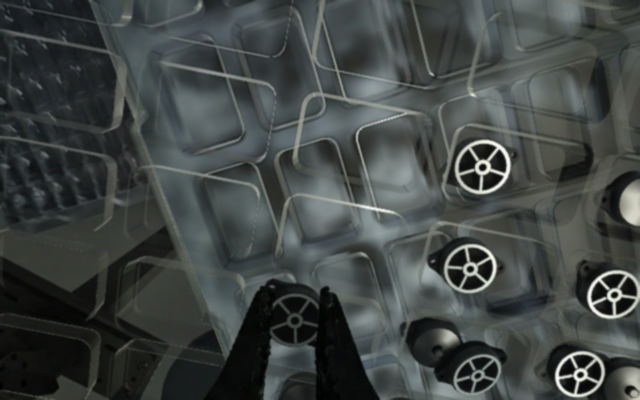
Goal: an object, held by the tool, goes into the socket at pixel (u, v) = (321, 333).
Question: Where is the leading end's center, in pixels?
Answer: (294, 311)
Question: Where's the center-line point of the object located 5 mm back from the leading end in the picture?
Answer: (294, 318)
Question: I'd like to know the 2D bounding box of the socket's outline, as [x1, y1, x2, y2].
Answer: [255, 286, 389, 378]
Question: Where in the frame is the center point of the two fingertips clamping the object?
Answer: (296, 298)
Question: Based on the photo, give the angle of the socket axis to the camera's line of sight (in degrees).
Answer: 29 degrees
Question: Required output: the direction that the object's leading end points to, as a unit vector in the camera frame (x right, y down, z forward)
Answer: [-0.08, -0.18, 0.98]
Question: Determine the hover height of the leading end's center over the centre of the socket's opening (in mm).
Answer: 8.7 mm
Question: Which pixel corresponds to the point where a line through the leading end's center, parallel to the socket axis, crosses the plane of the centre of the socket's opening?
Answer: (296, 299)
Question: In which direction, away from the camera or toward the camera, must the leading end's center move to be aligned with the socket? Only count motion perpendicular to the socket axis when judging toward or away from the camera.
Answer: Away
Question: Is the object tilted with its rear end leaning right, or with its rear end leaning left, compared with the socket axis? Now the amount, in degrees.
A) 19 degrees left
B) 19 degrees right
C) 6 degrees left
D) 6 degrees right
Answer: D
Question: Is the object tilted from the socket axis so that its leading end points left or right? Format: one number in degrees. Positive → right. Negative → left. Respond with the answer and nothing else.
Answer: -6
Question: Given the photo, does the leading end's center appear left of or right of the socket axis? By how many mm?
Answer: Left, 9.7 mm
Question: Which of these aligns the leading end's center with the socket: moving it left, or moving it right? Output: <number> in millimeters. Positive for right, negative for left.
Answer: 9.7
